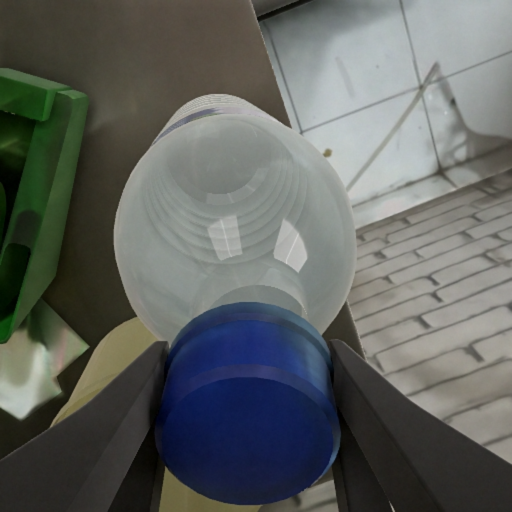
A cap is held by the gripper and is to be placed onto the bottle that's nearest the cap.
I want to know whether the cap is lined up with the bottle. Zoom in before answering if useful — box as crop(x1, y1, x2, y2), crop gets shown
crop(120, 210, 380, 470)
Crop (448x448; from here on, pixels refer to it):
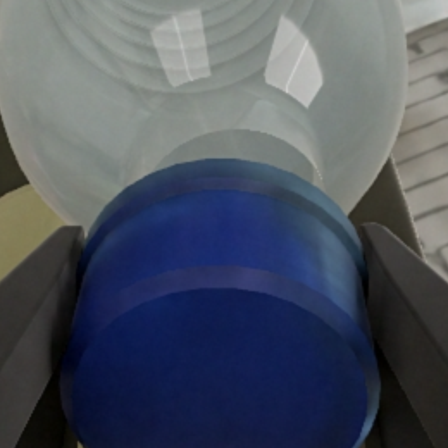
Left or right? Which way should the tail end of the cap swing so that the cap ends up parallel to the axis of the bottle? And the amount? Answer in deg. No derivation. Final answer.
Right, 7°
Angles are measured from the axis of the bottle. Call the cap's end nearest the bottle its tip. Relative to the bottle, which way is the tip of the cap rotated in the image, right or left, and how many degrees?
Right, 7 degrees
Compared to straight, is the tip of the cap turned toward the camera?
Yes
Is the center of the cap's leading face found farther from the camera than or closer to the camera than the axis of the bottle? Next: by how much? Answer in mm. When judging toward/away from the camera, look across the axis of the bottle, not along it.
Farther, 2.3 mm
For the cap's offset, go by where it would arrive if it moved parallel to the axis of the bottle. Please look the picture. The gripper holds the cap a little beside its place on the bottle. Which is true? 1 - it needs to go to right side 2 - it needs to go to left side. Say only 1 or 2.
1
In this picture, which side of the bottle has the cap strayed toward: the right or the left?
It has strayed toward the left.
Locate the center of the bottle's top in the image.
(233, 219)
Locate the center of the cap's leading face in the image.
(222, 282)
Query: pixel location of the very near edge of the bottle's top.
(218, 129)
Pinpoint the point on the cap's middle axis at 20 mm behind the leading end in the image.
(219, 406)
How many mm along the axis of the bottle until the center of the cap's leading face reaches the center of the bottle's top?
11.1 mm
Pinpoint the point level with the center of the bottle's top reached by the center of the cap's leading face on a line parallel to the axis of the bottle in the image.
(216, 238)
